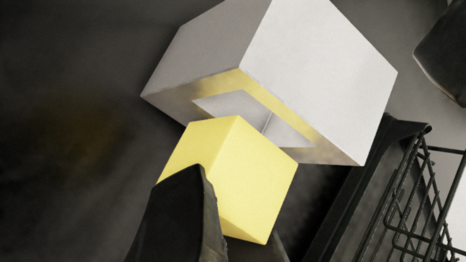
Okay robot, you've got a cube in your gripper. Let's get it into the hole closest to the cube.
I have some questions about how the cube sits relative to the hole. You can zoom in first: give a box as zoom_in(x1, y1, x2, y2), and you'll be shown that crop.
zoom_in(110, 10, 350, 250)
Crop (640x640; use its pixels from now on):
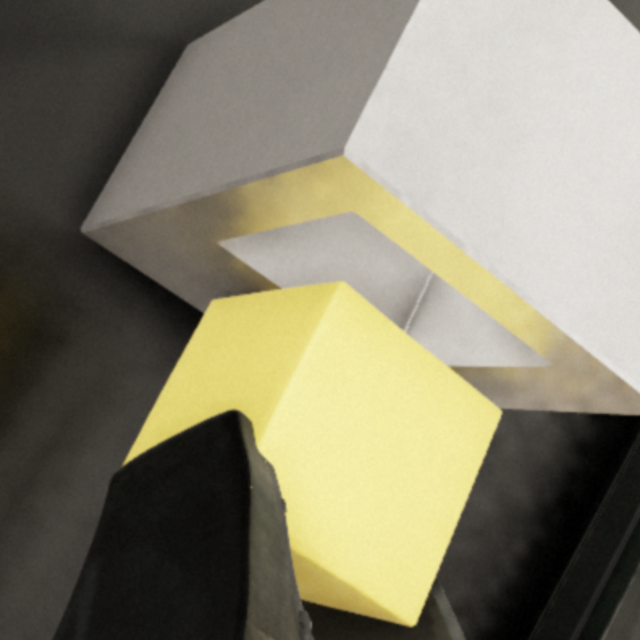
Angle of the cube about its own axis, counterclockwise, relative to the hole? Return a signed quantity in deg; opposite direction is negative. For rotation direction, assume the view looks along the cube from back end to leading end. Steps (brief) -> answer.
Across its leading end, its midline runs from (272, 287) to (428, 410)
Matched to the hole, that would run from (269, 287) to (431, 410)
So it's rolled about 3° clockwise
Answer: -3
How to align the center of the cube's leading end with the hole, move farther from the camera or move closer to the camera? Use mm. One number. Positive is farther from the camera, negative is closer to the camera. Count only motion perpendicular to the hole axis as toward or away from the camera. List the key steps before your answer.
Leading end at (354, 351), hole at (376, 301)
Gap along the axis ≈ 4.1 mm
Pushed straight in, it lands at (365, 328)
Its miss has a component of 29.8 px farther from the camera
Scale that way ≈ 2.2 px/mm
Offset = 29.8 / 2.2 = 13.5 mm
Answer: -13.5
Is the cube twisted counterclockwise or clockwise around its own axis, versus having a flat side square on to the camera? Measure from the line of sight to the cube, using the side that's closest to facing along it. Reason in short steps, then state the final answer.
Across its leading end, its midline runs from (272, 287) to (428, 410)
Square to the camera, that would run from (251, 302) to (458, 401)
So it's rolled about 33° clockwise
Answer: clockwise
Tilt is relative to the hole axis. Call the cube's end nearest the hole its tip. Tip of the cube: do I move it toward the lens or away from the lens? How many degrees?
Toward the lens, 4°
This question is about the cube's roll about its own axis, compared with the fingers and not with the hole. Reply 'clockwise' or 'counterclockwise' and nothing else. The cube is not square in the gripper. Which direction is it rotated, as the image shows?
counterclockwise
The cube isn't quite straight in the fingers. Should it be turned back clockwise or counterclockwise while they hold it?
It should be turned back clockwise, 10 degrees.
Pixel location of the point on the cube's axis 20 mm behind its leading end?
(298, 468)
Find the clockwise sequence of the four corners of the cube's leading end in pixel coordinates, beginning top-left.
(211, 296), (344, 276), (507, 411), (361, 409)
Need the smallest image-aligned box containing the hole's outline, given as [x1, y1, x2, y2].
[214, 210, 556, 366]
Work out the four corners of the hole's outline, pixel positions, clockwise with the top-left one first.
(214, 241), (354, 210), (556, 366), (392, 366)
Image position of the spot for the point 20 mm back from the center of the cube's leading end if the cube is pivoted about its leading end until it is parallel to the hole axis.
(297, 470)
